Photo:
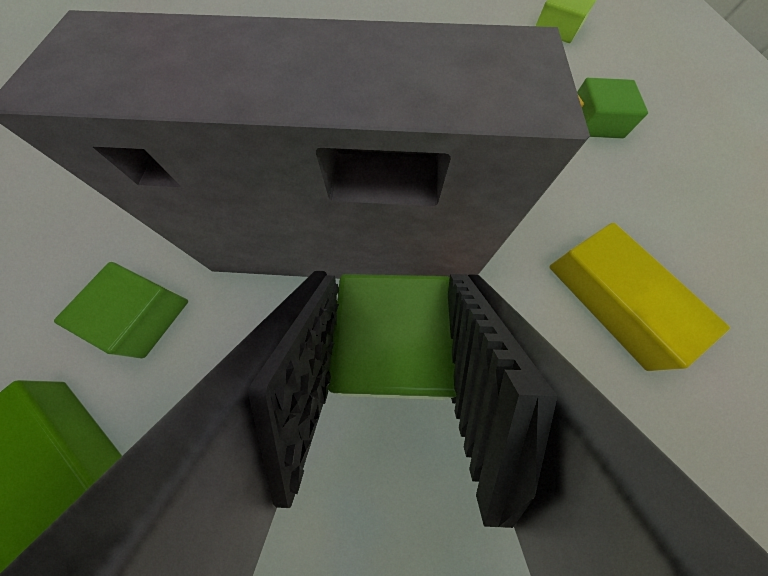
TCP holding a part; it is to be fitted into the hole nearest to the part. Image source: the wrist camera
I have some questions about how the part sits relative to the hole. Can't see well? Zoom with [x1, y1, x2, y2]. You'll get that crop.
[170, 40, 600, 470]
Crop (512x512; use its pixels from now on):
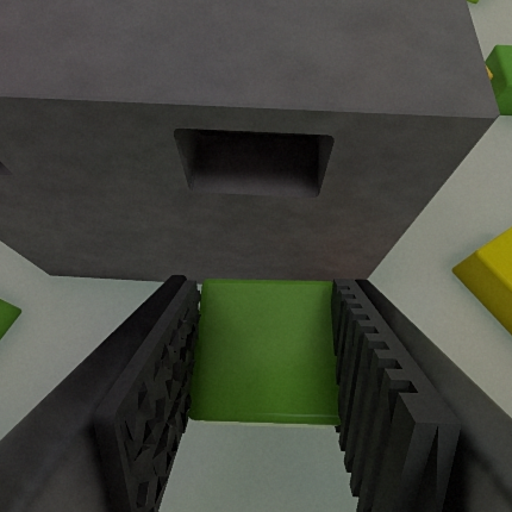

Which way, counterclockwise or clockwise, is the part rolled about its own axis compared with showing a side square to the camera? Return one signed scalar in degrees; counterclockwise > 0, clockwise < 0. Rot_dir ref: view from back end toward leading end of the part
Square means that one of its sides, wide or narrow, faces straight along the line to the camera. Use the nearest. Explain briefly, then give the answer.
Across its leading end, its midline runs from (207,292) to (328,295)
Square to the camera, that would run from (207,292) to (329,295)
So it's rolled about 0°
So: 0

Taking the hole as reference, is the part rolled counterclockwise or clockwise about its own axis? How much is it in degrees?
1° counterclockwise

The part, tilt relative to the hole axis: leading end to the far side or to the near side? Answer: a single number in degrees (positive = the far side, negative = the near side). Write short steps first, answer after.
If it were straight, the part would be seen about 69° from end-on
It's seen about 65° from end-on
Its back end leans 69 - 65 = 4° to the near side, so its leading end points to the far side
So: 4

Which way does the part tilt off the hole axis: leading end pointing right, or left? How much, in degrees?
2° left

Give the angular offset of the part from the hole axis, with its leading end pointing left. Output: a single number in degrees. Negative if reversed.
2

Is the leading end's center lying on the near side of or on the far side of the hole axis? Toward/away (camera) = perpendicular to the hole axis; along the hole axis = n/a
far side

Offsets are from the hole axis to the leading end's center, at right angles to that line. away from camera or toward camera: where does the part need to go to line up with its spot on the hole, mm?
toward camera, 19.2 mm
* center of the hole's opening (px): (253,167)
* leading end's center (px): (267,293)
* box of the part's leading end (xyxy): [201, 276, 336, 308]
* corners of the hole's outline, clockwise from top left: (171,127), (336,135), (318,198), (189,191)
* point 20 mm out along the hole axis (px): (246,253)
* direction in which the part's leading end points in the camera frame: [0.03, -0.91, 0.42]
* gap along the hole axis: 20.0 mm
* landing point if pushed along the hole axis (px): (271,222)
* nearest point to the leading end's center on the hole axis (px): (246,253)
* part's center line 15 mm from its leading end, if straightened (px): (264,357)
